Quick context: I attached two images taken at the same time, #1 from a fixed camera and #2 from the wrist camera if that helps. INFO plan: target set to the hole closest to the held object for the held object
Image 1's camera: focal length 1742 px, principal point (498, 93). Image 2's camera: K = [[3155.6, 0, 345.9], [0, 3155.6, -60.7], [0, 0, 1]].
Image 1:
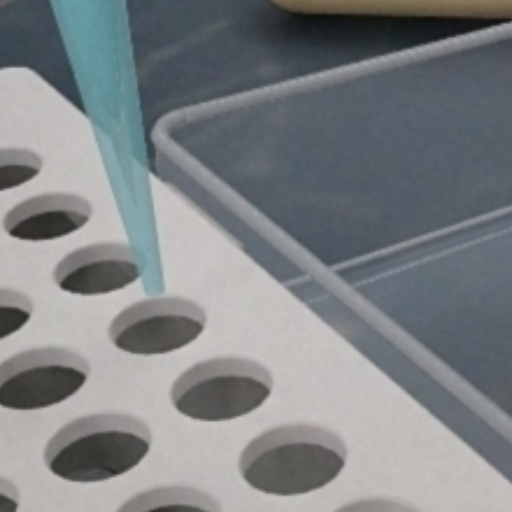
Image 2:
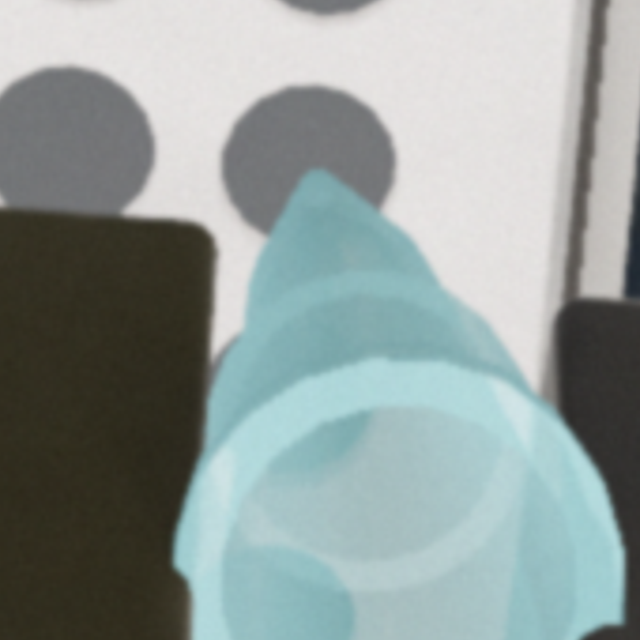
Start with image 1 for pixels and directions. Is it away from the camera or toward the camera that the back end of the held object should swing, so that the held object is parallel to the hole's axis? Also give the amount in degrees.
toward, 7°
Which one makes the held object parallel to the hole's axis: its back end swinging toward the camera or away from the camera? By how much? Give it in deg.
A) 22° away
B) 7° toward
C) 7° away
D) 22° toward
B
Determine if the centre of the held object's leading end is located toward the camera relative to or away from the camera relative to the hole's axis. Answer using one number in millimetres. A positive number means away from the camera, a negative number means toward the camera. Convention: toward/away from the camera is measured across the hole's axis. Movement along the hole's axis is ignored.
+0.2
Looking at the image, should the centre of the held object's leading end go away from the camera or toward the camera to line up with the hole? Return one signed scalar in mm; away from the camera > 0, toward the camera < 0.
-0.2
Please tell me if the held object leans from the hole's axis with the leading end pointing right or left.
right
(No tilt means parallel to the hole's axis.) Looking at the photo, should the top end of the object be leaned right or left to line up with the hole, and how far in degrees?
Right, 4°
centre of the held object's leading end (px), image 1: (155, 291)
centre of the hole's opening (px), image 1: (157, 324)
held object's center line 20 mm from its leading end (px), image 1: (103, 66)
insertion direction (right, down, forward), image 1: [0.03, 0.87, 0.49]
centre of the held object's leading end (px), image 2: (318, 188)
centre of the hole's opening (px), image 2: (309, 173)
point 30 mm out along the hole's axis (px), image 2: (327, 389)
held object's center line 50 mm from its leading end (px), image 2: (364, 401)
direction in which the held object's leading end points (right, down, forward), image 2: [-0.03, -0.04, 1.00]
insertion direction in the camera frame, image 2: [-0.03, -0.17, 0.98]
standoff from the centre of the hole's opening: 3.1 mm
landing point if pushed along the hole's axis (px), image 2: (316, 170)
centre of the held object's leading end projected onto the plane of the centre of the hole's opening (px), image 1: (160, 321)
